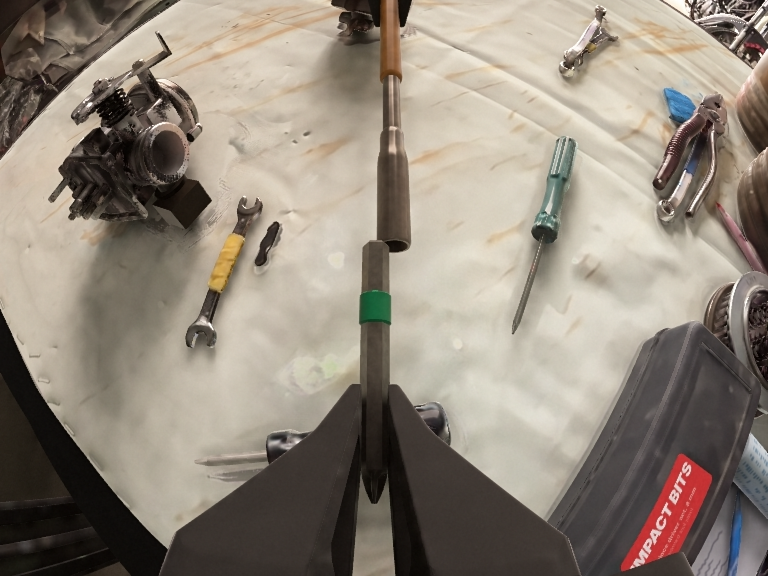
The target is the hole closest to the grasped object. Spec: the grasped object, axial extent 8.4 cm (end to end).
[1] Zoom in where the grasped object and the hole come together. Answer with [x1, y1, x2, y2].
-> [300, 210, 430, 340]
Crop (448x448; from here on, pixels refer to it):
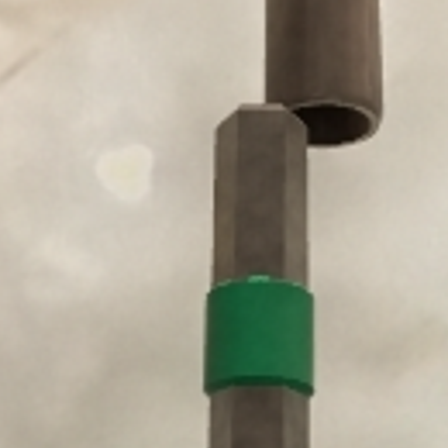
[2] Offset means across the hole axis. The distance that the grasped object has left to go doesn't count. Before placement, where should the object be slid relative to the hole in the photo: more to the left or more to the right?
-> It should be slid more to the right.
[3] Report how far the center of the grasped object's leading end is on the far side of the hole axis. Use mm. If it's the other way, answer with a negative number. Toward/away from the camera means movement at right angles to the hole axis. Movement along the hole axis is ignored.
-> -3.4
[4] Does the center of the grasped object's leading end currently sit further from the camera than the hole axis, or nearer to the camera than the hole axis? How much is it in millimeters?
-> Nearer, 3.4 mm
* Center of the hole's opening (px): (324, 125)
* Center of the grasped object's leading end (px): (261, 121)
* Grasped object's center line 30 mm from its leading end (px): (258, 412)
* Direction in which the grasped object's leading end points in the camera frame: [0.00, -0.93, 0.37]
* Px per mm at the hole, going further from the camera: 4.2
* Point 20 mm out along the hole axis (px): (326, 311)
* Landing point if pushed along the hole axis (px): (261, 110)
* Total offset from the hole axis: 7.2 mm
